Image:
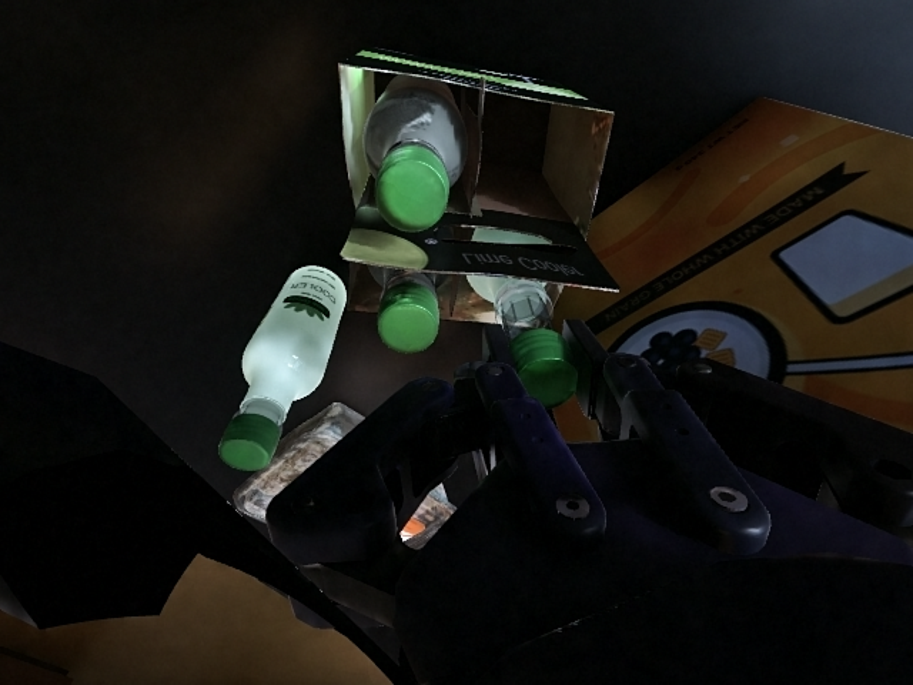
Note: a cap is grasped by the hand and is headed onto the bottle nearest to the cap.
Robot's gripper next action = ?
Move the cap 3.6 mm further from the camera. Then push it straight on.
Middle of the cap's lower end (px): [535, 355]
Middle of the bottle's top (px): [530, 334]
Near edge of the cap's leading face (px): [527, 328]
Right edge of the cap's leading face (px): [568, 345]
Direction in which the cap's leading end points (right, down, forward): [-0.06, -0.60, 0.80]
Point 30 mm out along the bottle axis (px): [544, 382]
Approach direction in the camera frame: [-0.03, -0.58, 0.81]
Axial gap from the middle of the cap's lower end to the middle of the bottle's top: 18.2 mm
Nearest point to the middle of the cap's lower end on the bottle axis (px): [538, 361]
